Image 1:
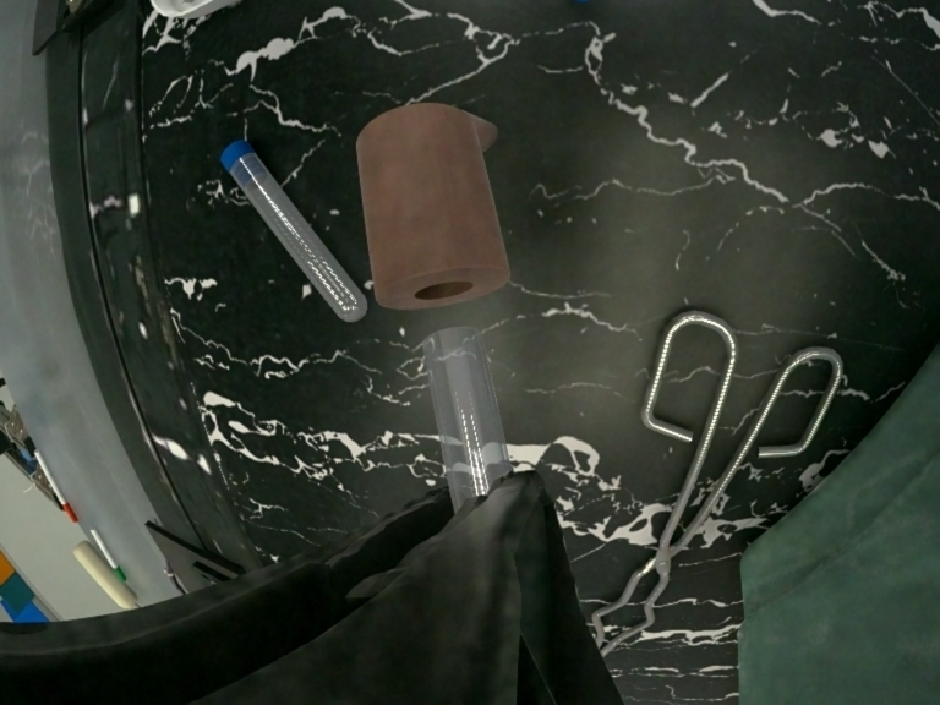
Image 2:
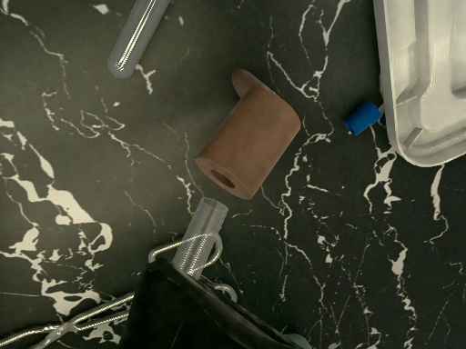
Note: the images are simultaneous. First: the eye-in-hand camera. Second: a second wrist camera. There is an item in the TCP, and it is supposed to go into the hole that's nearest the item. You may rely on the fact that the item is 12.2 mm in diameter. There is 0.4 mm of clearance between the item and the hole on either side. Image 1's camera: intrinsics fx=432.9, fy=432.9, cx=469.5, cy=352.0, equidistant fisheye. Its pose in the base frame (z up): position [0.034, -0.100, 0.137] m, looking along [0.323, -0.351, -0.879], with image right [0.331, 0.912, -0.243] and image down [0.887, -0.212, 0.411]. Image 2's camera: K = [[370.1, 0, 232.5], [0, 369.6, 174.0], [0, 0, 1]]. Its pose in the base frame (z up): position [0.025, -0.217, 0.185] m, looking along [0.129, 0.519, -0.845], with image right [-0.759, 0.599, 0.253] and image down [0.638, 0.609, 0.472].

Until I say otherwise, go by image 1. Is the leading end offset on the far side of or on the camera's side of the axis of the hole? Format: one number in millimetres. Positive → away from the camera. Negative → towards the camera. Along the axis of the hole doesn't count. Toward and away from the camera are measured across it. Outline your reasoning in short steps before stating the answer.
Image 1: leading end at [452, 339], hole at [443, 290]
Image 2: leading end at [214, 204], hole at [222, 179]
Let g be the gap along the axis, d the offset away from image 1's camera, and s the offset to the right in image 1
s ≈ -0.2 mm
In image 1 it looks 9.9 mm out along the axis: 0.97 g + 0.25 d = 9.9
In image 2 it looks 3.5 mm across the axis (right is positive): -0.81 d + 0.58 s = 3.5
Solving: g = 11.4 mm, d = -4.5 mm
Answer: -4.5

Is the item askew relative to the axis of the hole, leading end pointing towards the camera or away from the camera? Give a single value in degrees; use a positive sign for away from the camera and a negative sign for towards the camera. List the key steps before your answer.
If it were straight, the item would be seen about 82° from end-on
It's seen about 68° from end-on
Its back end leans 82 - 68 = 14° towards the camera, so its leading end points away from the camera
Answer: 14

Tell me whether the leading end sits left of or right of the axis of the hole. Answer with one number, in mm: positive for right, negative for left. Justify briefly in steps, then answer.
Leading end at [452, 339], hole at [443, 290]
Gap along the axis ≈ 11.4 mm
Pushed straight in, it lands at [442, 285]
Its miss has a component of 0.8 px left
Scale that way ≈ 4.72 px/mm
Offset = 0.8 / 4.72 = 0.2 mm
Answer: -0.2
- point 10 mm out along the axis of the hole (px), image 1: [452, 335]
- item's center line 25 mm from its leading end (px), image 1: [476, 461]
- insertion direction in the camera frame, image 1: [-0.19, -0.98, 0.10]
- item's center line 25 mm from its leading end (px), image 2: [189, 260]
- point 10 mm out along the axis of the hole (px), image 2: [209, 197]
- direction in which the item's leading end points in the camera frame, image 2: [0.37, -0.85, 0.37]
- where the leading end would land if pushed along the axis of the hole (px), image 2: [230, 182]

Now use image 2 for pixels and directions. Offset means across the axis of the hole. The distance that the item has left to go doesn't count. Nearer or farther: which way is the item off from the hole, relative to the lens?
Nearer

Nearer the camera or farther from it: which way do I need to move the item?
Farther from it.
